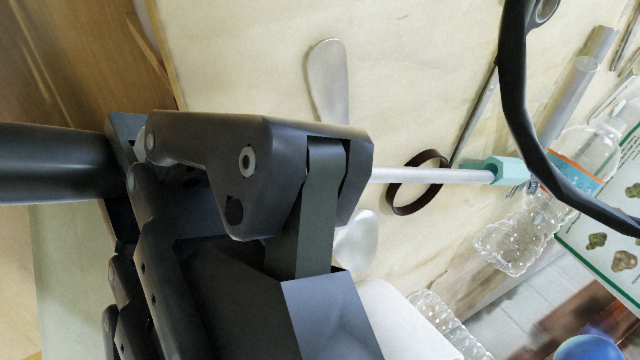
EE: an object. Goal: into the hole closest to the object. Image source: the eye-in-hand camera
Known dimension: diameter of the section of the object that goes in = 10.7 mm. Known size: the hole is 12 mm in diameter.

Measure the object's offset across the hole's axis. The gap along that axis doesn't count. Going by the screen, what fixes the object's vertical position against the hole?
Bring it higher
